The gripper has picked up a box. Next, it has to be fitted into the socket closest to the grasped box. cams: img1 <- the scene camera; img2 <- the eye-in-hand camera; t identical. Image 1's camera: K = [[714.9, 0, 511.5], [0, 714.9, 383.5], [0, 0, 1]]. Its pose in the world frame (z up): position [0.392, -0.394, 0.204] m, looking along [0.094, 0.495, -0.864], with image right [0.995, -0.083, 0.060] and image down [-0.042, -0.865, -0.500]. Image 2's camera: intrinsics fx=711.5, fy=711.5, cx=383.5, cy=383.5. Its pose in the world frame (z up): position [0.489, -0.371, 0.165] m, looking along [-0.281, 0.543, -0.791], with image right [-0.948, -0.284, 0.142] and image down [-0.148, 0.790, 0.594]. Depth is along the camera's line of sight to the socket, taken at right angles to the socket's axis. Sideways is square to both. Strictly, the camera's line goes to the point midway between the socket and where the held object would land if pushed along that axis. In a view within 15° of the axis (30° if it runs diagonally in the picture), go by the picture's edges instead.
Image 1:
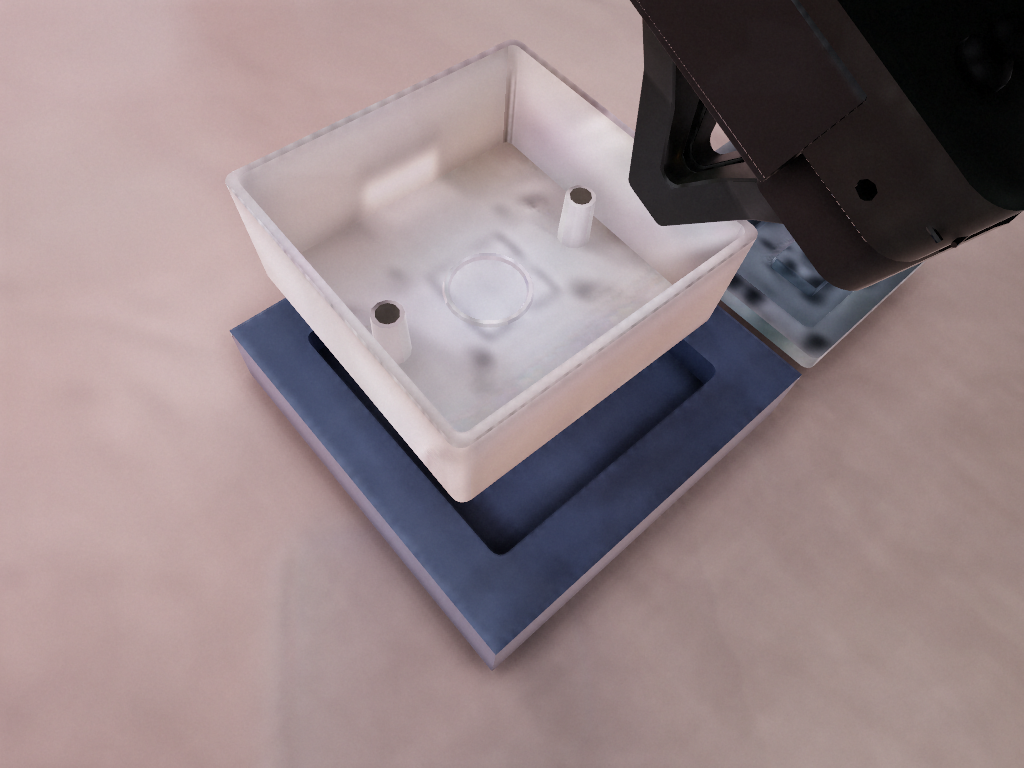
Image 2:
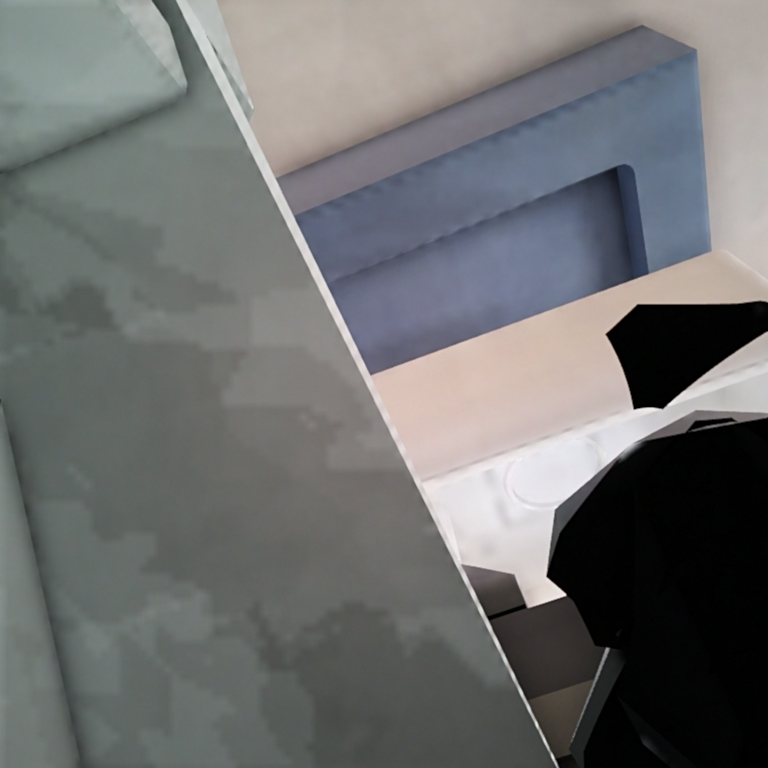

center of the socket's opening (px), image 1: [513, 353]
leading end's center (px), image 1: [488, 293]
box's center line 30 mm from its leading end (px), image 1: [491, 213]
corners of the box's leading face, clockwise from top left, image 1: [262, 270], [508, 137], [713, 317], [460, 509]
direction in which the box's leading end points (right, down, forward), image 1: [-0.05, 0.50, 0.87]
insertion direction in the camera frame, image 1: [-0.06, 0.50, 0.86]
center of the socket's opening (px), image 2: [488, 383]
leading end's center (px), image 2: [551, 465]
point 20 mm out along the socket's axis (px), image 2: [511, 434]
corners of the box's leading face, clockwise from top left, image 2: [309, 395], [728, 242], [735, 519], [428, 621]
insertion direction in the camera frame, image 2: [-0.14, -0.59, 0.79]
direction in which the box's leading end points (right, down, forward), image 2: [-0.15, -0.59, 0.79]
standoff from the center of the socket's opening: 28.1 mm
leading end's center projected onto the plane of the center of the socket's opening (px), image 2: [516, 391]
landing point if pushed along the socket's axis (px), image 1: [485, 351]
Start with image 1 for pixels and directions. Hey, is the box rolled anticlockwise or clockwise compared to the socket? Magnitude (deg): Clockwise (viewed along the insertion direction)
clockwise, 2°
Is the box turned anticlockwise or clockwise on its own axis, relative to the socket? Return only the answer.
clockwise
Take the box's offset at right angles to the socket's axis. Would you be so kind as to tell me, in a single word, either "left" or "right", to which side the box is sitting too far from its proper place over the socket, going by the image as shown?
left
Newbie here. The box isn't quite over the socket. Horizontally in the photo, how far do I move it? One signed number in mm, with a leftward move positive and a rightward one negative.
-8.3 mm
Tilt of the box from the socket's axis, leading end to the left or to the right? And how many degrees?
0°
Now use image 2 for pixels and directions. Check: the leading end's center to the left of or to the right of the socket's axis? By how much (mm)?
right, 5.4 mm
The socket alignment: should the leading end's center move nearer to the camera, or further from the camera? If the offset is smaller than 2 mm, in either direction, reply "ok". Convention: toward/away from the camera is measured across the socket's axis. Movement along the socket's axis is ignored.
nearer
